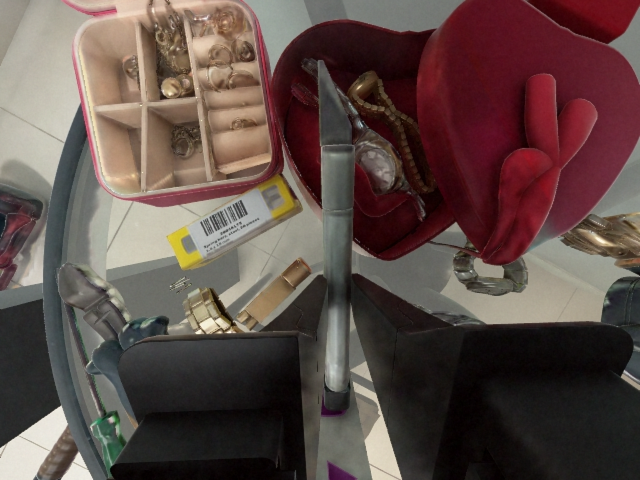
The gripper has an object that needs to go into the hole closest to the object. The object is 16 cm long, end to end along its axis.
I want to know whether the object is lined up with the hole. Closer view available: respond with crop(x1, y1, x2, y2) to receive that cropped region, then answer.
crop(280, 320, 400, 440)
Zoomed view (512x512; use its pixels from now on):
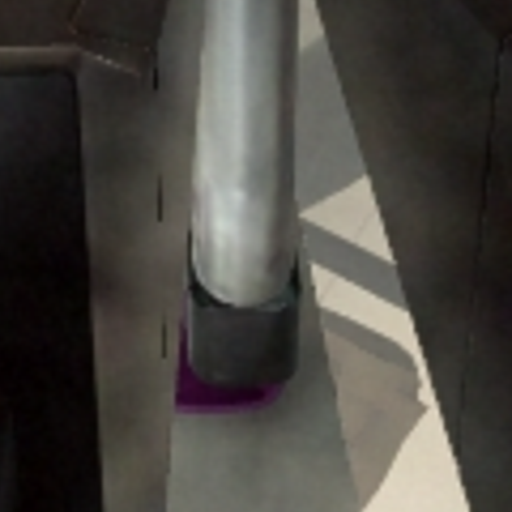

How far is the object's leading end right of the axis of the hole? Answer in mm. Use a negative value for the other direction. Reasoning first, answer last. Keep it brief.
Leading end at [242, 339], hole at [215, 346]
Gap along the axis ≈ 1.8 mm
Pushed straight in, it lands at [242, 349]
Its miss has a component of 26.8 px right
Scale that way ≈ 7.49 px/mm
Offset = 26.8 / 7.49 = 3.6 mm
Final answer: +3.6
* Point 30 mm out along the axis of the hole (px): [209, 176]
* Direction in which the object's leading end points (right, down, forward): [0.02, 0.94, 0.33]
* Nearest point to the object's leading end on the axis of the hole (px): [215, 336]
